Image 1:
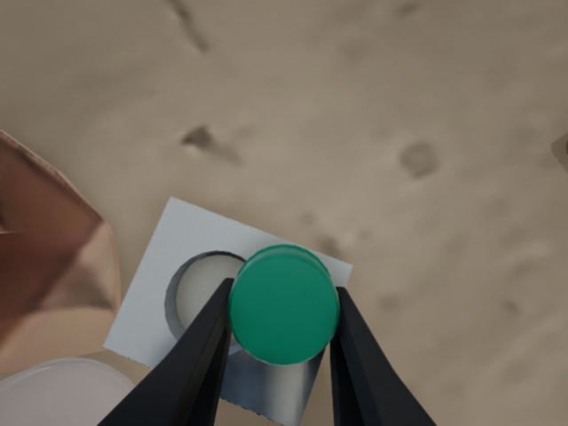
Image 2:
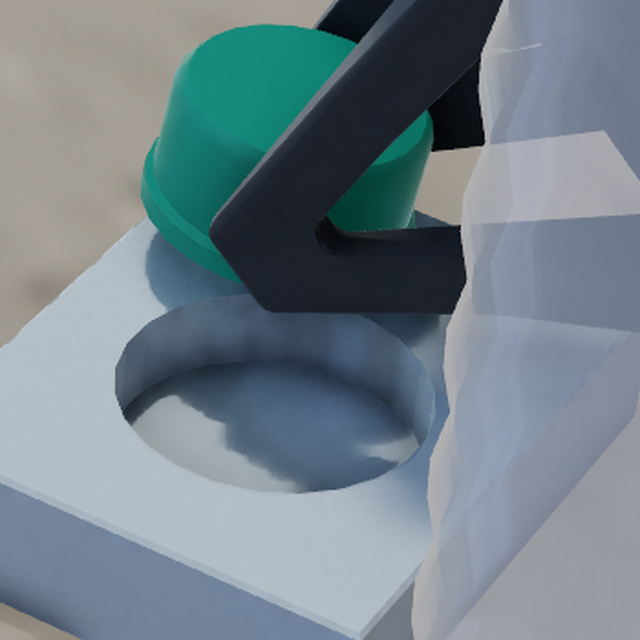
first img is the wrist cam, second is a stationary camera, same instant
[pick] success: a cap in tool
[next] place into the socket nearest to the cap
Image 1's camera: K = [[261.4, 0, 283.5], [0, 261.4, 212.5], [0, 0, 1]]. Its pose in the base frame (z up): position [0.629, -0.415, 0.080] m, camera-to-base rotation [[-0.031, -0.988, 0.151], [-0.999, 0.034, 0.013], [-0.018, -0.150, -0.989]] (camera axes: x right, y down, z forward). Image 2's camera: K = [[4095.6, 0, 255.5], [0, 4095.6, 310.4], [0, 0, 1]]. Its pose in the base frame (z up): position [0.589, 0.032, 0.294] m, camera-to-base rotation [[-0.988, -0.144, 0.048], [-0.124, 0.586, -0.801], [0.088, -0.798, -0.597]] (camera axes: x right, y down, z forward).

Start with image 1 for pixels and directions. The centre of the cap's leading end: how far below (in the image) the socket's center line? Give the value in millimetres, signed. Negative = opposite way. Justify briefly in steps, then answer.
Leading end at (283, 293), socket at (215, 302)
Gap along the axis ≈ 8.4 mm
Pushed straight in, it lands at (284, 290)
Its miss has a component of 12.8 px up in the image
Scale that way ≈ 2.56 px/mm
Offset = 12.8 / 2.56 = 5.0 mm
=> -5.0

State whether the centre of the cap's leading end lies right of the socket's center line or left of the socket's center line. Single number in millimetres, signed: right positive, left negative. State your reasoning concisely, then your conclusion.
Leading end at (283, 293), socket at (215, 302)
Gap along the axis ≈ 8.4 mm
Pushed straight in, it lands at (284, 290)
Its miss has a component of 68.4 px right
Scale that way ≈ 2.46 px/mm
Offset = 68.4 / 2.46 = 27.8 mm
=> 27.8

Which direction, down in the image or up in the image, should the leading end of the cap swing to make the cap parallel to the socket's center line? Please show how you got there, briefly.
Leading end at (283, 293)
10 mm back along its center line: (283, 301)
If it were straight, that would be at (283, 297)
The difference has a component of 4.0 px down in the image
At about 3.09 px/mm, that's 4.0 / 3.09 = 1.3 mm
Its rear end leans asin(1.3 / 10) = 7° that way, so its leading end points up in the image
=> Down

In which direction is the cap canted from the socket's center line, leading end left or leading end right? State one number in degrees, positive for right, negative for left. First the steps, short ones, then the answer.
Leading end at (283, 293)
10 mm back along its center line: (283, 301)
If it were straight, that would be at (283, 297)
The difference has a component of 0.5 px right
At about 2.98 px/mm, that's 0.5 / 2.98 = 0.2 mm
Its rear end leans asin(0.2 / 10) = 1° that way, so its leading end points left
=> -1
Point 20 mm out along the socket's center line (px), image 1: (198, 314)
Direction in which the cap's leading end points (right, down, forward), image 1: [0.00, 0.02, 1.00]
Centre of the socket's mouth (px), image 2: (275, 390)
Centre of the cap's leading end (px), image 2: (275, 210)
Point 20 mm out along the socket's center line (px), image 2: (289, 265)
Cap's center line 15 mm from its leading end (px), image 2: (300, 119)
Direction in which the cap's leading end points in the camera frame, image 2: [-0.22, 0.78, 0.59]
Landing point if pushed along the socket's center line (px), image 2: (270, 261)

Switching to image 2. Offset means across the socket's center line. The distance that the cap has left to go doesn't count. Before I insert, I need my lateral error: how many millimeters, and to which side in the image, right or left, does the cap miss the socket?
2.6 mm, left

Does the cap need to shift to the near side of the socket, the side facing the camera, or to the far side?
near

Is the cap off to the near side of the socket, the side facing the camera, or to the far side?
far
